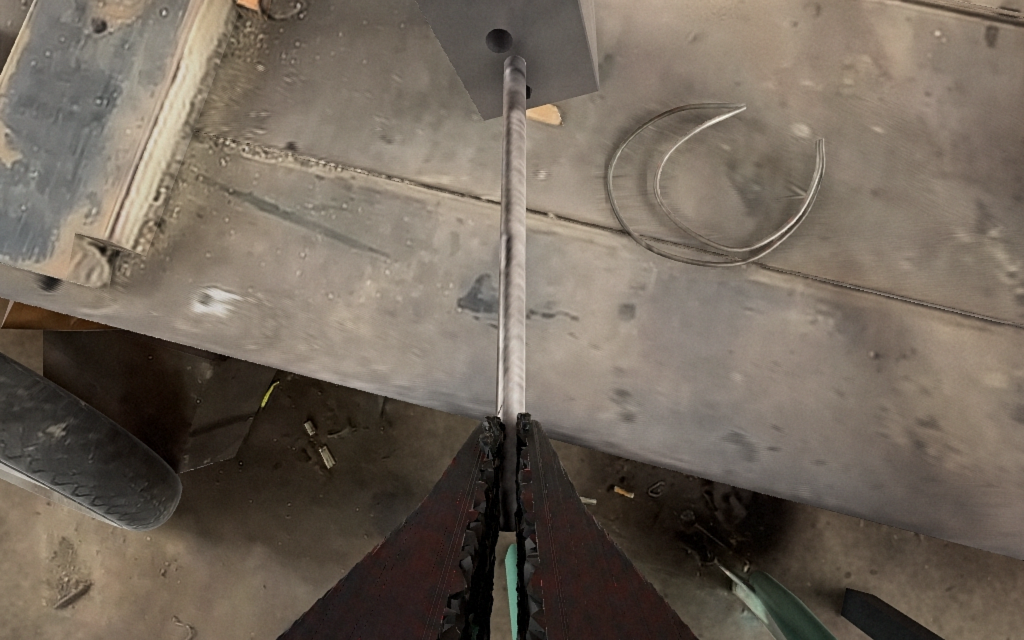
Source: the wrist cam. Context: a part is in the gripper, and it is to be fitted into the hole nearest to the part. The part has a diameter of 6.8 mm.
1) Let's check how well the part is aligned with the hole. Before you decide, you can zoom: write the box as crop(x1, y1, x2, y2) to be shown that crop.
crop(430, 0, 590, 160)
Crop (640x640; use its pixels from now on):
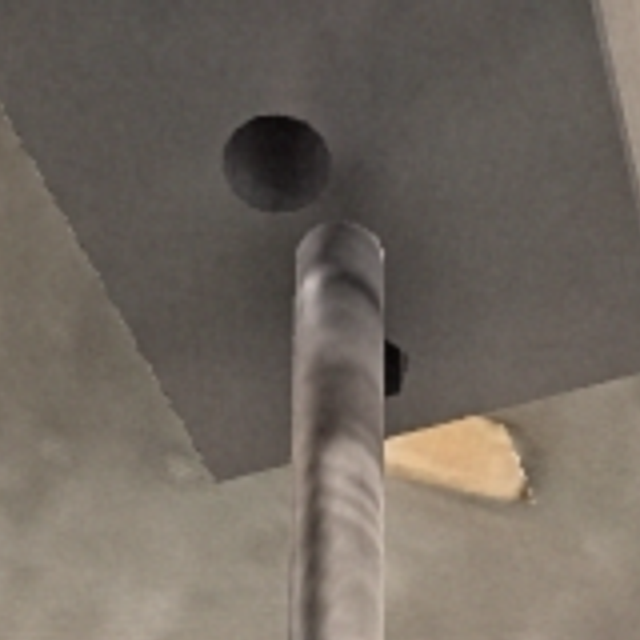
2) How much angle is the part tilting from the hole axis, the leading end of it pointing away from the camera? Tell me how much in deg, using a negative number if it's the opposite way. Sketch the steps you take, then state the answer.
If it were straight, the part would be seen about 42° from end-on
It's seen about 41° from end-on
Its tail end leans 42 - 41 = 1° closer to the camera, so its leading end points farther from the camera
So: +1
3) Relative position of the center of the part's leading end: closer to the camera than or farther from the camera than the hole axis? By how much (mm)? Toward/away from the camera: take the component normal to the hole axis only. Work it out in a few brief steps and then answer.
Leading end at (340, 259), hole at (276, 165)
Gap along the axis ≈ 3.9 mm
Pushed straight in, it lands at (340, 220)
Its miss has a component of 53.6 px farther from the camera
Scale that way ≈ 11.6 px/mm
Offset = 53.6 / 11.6 = 4.6 mm
So: 4.6 mm farther
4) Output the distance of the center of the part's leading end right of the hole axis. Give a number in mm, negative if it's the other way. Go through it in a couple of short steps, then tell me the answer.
Leading end at (340, 259), hole at (276, 165)
Gap along the axis ≈ 3.9 mm
Pushed straight in, it lands at (340, 220)
Its miss has a component of 64.7 px right
Scale that way ≈ 13.12 px/mm
Offset = 64.7 / 13.12 = 4.9 mm
So: +4.9
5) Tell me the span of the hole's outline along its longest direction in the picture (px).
110
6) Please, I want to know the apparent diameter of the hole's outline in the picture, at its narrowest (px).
97
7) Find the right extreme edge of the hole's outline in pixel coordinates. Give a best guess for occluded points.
(332, 167)
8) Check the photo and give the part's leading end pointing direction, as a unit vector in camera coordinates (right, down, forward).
[0.01, -0.94, 0.34]
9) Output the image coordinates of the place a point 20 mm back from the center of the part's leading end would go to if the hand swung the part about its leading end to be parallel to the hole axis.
(337, 470)
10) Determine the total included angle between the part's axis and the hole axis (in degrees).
1
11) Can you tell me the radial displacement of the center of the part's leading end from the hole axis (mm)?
6.8
